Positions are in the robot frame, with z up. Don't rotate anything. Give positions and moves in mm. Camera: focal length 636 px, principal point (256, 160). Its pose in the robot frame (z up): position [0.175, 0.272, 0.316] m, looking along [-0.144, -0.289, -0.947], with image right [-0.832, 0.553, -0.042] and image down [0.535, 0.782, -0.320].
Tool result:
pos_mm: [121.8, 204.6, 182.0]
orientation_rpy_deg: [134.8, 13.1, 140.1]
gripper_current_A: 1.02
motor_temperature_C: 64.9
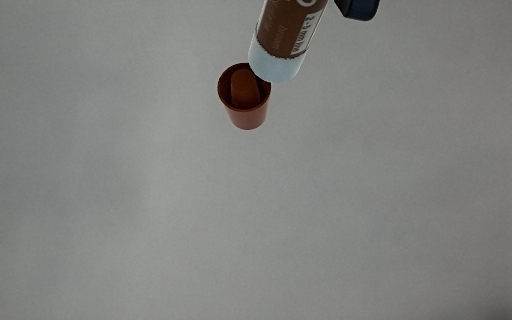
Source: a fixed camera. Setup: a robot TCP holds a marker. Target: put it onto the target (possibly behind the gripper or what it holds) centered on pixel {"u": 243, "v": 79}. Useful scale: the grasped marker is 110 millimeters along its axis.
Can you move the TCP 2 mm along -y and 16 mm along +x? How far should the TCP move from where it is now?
[16.0, -2.0, 0.0]
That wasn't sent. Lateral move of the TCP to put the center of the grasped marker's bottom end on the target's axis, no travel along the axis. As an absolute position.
[132.7, 201.9, 182.0]
